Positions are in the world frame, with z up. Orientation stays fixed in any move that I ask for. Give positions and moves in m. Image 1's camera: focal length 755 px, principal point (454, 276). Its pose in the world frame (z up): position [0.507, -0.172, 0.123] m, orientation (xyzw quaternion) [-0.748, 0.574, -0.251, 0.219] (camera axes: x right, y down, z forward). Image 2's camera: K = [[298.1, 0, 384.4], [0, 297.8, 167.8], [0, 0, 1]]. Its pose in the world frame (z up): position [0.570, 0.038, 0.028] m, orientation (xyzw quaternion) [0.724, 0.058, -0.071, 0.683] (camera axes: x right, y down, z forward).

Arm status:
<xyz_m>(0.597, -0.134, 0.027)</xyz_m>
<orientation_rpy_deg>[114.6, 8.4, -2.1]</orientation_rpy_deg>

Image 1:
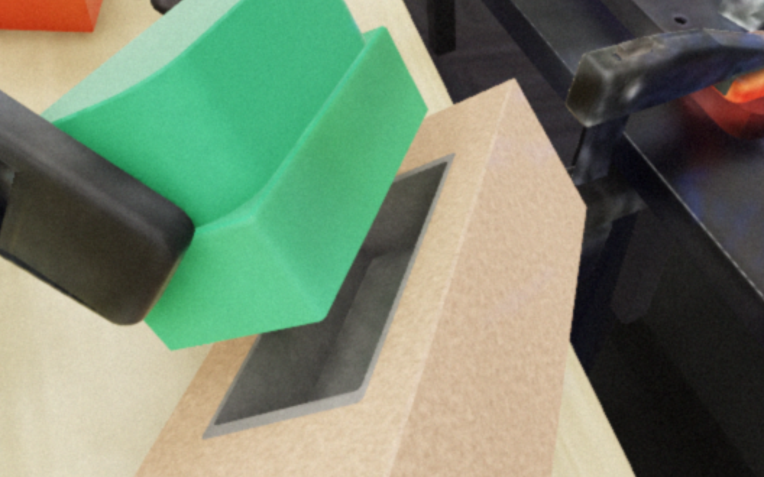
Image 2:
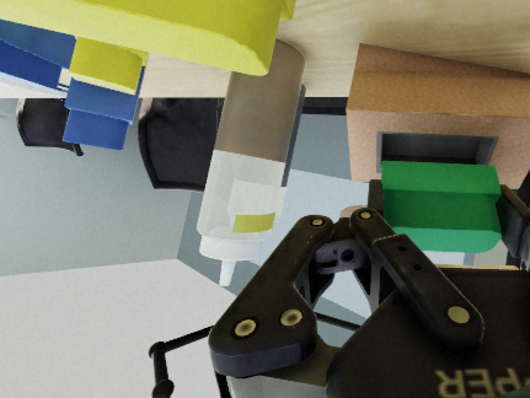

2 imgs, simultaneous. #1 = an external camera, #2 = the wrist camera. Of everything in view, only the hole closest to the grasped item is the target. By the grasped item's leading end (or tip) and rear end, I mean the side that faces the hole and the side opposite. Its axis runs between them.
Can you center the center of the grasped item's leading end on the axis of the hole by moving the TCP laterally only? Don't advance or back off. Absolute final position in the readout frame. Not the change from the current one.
(0.597, -0.131, 0.024)
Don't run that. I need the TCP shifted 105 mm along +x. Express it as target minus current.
(0.105, 0.000, 0.000)
